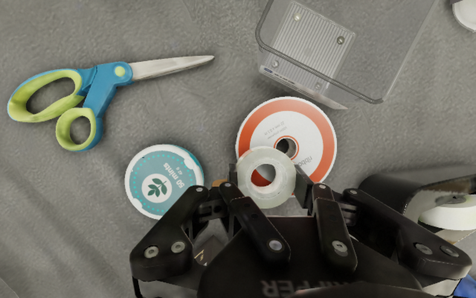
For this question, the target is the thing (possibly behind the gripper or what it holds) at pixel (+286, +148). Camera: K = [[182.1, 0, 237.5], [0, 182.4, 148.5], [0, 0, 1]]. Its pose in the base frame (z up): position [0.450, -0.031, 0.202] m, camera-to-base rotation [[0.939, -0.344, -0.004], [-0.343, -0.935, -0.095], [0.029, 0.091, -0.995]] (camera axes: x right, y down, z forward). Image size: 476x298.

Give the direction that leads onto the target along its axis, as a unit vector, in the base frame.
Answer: [0.00, 0.00, -1.00]
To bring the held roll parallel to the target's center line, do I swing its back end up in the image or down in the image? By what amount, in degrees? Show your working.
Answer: Leading end at [263, 172]
10 mm back along its center line: [265, 175]
If it were straight, that would be at [265, 175]
The difference has a component of 0.2 px down in the image
At about 1.09 px/mm, that's 0.2 / 1.09 = 0.2 mm
Its back end leans asin(0.2 / 10) = 1° that way, so its leading end points up in the image
Answer: 1° up
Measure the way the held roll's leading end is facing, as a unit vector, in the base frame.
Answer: [0.00, 0.02, -1.00]
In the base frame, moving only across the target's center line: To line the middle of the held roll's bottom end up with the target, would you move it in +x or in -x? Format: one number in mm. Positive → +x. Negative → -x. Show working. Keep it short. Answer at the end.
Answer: Move right ≈ 22.7 mm, along [0.94, -0.34, 0.00]
Move down in the image ≈ -22.6 mm, along [-0.34, -0.94, 0.00]
x: 22.7 × 0.94 + -22.6 × -0.34 = 29.0 mm
Answer: +29.0
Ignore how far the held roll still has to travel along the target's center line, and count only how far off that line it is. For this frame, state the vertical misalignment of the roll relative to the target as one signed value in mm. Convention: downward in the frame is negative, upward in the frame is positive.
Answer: -22.6 mm
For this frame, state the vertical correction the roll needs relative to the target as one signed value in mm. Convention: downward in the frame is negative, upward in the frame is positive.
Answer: +22.6 mm
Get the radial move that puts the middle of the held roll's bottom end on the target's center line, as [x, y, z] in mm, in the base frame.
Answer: [29.0, 13.4, 0.0]
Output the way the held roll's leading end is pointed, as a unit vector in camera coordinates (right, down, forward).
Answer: [-0.04, -0.11, 0.99]
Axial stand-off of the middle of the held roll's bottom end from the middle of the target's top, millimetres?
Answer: Can't tell exactly at this size: about 2 to 21 mm. A closer look would help.
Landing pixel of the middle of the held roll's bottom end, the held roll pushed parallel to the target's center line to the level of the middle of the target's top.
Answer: [263, 171]
